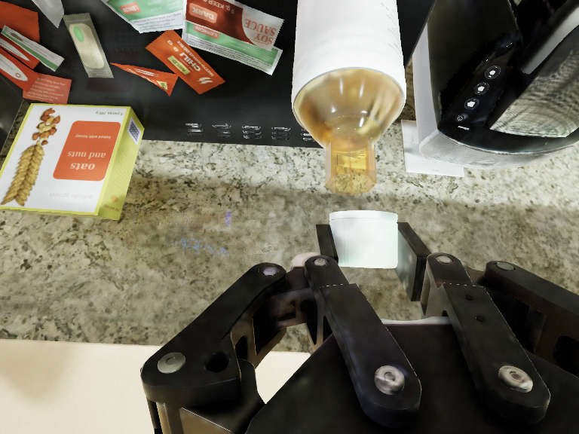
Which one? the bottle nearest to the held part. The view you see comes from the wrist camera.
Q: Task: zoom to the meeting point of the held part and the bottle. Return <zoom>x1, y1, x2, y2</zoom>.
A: <zoom>250, 130, 440, 320</zoom>
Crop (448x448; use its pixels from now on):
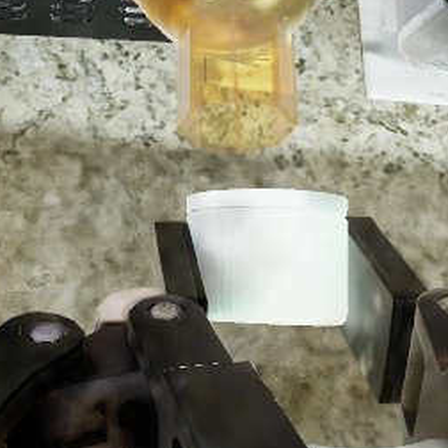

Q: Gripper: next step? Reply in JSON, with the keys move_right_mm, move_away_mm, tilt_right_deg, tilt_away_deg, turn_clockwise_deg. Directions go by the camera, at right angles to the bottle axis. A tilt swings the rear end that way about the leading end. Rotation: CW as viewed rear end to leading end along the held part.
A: {"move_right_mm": -5.3, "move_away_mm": 7.7, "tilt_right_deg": 3, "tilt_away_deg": -16, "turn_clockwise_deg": 0}

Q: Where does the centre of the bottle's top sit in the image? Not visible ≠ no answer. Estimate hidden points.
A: [236, 128]

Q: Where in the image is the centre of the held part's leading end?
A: [264, 198]

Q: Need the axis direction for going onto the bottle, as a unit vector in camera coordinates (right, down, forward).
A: [0.04, -0.92, 0.39]

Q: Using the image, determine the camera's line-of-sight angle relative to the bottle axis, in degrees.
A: 62°

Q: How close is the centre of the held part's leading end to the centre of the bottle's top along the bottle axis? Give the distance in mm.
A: 20.8 mm

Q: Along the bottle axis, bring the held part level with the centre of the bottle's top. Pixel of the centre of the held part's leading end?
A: [260, 109]
